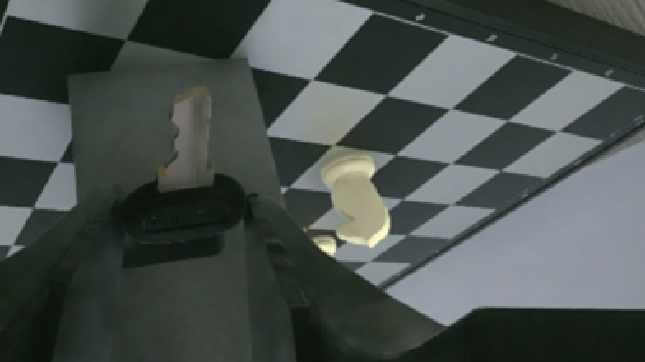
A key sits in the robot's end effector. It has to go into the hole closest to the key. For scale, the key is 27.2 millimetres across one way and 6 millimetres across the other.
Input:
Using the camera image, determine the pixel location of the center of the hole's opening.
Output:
(167, 244)

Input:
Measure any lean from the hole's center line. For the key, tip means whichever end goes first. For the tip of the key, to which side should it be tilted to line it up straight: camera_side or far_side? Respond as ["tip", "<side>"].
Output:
["tip", "camera_side"]

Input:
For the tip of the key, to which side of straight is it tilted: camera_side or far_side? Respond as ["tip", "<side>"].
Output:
["tip", "far_side"]

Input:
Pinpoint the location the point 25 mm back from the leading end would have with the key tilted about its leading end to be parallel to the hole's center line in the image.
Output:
(184, 179)

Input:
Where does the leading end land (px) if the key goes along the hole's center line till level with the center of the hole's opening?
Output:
(184, 275)

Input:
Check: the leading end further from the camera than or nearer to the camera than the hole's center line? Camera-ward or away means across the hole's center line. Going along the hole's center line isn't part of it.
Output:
Nearer

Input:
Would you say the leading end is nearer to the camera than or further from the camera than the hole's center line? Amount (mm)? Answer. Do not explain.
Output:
Nearer, 9 mm

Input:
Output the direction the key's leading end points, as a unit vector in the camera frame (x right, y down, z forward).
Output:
[-0.08, 0.43, 0.90]

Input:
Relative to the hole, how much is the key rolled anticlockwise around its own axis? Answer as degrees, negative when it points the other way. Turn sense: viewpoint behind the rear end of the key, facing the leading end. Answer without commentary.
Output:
0

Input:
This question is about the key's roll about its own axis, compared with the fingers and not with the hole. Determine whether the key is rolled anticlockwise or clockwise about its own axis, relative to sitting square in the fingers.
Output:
Anticlockwise

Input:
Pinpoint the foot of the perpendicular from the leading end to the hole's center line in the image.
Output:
(165, 197)

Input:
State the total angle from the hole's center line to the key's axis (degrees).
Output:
6°
